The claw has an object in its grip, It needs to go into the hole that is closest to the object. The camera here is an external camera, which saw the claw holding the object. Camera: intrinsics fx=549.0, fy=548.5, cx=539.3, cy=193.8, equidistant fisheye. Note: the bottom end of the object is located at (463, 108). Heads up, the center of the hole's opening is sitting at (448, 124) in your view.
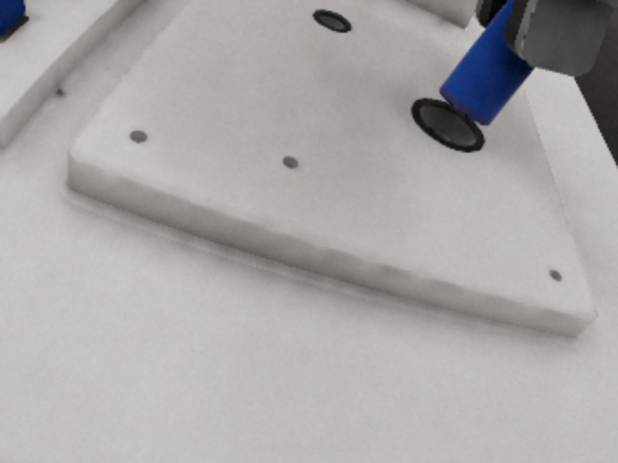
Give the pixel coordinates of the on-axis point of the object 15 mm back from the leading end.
(498, 61)
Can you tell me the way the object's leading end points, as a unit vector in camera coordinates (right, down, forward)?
[-0.62, 0.76, 0.19]
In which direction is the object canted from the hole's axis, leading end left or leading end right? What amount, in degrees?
Left, 5 deg
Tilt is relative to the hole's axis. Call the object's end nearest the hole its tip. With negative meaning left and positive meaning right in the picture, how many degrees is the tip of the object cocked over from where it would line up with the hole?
-5°
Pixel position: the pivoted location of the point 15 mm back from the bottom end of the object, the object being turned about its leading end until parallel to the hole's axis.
(493, 62)
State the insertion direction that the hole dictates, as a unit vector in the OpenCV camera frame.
[-0.54, 0.69, 0.47]
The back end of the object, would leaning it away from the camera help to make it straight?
No
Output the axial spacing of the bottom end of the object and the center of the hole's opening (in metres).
0.0070 m
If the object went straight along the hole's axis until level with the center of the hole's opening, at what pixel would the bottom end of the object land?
(450, 128)
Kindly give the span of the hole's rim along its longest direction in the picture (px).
64 px
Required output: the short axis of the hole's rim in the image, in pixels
30 px
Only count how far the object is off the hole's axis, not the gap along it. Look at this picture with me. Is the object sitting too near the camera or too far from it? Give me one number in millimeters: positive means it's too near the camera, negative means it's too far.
+1.8 mm
